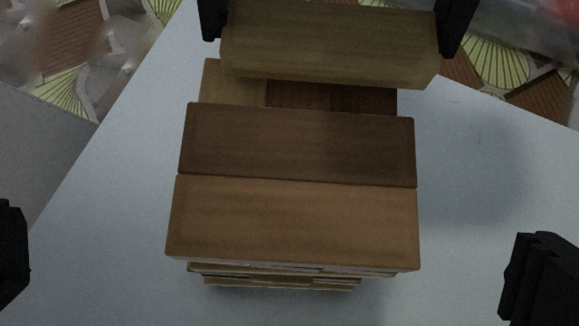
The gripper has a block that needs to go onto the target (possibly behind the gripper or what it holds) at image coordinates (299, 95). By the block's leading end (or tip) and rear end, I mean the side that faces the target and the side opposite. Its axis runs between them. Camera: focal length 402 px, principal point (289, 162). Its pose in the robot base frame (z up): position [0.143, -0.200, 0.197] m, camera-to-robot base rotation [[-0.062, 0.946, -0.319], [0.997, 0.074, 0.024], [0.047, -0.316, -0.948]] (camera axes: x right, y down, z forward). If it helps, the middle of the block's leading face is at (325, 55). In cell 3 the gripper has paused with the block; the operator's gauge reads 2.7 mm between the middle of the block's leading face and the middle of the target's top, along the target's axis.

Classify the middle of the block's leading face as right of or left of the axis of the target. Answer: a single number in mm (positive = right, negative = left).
6.1
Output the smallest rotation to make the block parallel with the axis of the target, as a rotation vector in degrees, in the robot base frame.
[1, 0, 0]
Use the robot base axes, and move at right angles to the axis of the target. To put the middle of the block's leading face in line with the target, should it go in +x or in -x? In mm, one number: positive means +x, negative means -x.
14.5
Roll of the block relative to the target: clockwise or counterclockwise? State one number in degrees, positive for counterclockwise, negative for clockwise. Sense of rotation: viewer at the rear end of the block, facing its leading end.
1
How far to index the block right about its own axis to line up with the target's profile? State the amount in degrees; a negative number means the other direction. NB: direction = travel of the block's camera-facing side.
-1
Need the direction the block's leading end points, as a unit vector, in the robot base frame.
[0.00, -0.01, -1.00]
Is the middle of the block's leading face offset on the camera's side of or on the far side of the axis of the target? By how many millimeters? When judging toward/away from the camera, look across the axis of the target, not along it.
15.4 mm to the far side
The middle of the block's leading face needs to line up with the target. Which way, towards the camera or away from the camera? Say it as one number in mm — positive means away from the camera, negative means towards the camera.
-15.4
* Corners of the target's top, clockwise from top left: (268, 62), (333, 68), (331, 129), (262, 124)
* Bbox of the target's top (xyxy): [262, 62, 333, 129]
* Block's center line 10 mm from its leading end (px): (330, 36)
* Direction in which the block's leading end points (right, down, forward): [-0.06, 0.32, 0.95]
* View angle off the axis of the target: 28°
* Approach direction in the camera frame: [-0.05, 0.32, 0.95]
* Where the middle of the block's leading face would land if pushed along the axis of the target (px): (324, 59)
